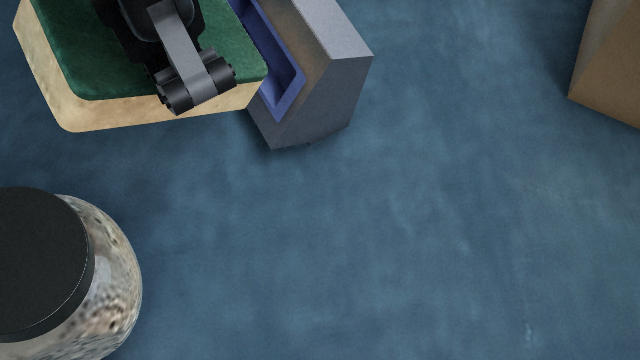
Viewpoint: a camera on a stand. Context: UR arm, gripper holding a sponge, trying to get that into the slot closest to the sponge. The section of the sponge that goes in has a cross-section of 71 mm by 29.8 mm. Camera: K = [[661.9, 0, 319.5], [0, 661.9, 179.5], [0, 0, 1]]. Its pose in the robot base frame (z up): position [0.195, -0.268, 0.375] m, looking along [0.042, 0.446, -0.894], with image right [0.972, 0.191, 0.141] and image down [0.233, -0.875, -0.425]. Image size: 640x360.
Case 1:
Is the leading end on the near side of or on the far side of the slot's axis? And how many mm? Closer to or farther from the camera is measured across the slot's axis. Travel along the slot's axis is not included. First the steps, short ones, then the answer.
Leading end at [233, 44], slot at [255, 45]
Gap along the axis ≈ 20.0 mm
Pushed straight in, it lands at [261, 42]
Its miss has a component of 5.4 px to the near side
Scale that way ≈ 1.02 px/mm
Offset = 5.4 / 1.02 = 5.3 mm
Answer: 5.3 mm to the near side
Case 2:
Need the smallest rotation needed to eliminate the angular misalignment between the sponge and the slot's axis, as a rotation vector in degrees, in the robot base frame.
[1, -2, -1]
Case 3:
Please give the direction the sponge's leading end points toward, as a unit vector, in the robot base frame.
[0.67, 0.60, -0.44]
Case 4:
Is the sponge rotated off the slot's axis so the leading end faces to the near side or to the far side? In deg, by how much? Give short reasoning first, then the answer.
Leading end at [233, 44]
50 mm back along its center line: [156, 47]
If it were straight, that would be at [153, 48]
The difference has a component of 2.3 px to the near side
At about 0.94 px/mm, that's 2.3 / 0.94 = 2.4 mm
Its back end leans asin(2.4 / 50) = 3° that way, so its leading end points to the far side
Answer: 3° to the far side
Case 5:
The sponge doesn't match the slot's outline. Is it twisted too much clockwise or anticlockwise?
clockwise
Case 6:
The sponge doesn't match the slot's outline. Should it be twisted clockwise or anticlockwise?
anticlockwise
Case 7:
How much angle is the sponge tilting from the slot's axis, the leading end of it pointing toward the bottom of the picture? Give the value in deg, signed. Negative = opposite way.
0
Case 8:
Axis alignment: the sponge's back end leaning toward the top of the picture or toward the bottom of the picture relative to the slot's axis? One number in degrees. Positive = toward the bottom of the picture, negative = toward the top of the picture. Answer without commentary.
0
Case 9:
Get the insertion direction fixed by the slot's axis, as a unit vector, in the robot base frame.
[0.70, 0.59, -0.40]
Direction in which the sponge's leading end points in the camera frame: [0.71, -0.18, 0.68]
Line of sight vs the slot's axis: 53°
